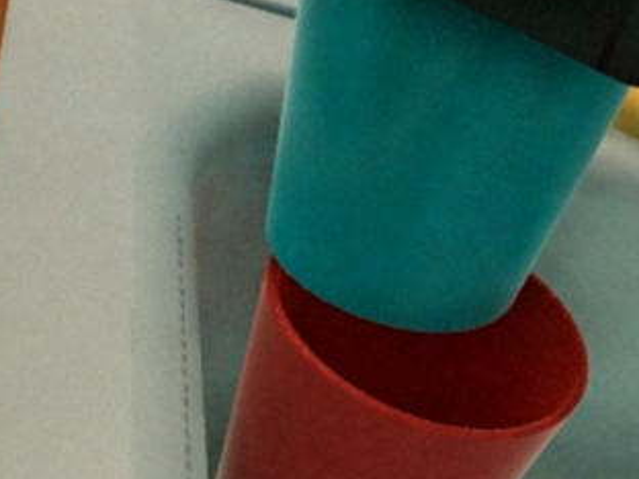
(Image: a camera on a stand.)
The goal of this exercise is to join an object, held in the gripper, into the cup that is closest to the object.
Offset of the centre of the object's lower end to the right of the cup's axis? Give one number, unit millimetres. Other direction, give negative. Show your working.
Lower end at (395, 255), cup at (437, 312)
Gap along the axis ≈ 3.5 mm
Pushed straight in, it lands at (385, 276)
Its miss has a component of 62.5 px to the left
Scale that way ≈ 8.21 px/mm
Offset = 62.5 / 8.21 = 7.6 mm
Final answer: -7.6
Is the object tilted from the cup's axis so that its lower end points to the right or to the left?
right
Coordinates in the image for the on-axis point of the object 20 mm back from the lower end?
(443, 113)
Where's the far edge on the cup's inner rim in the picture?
(470, 236)
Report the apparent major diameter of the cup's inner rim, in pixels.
321
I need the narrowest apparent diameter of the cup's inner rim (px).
185
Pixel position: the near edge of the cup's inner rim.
(397, 408)
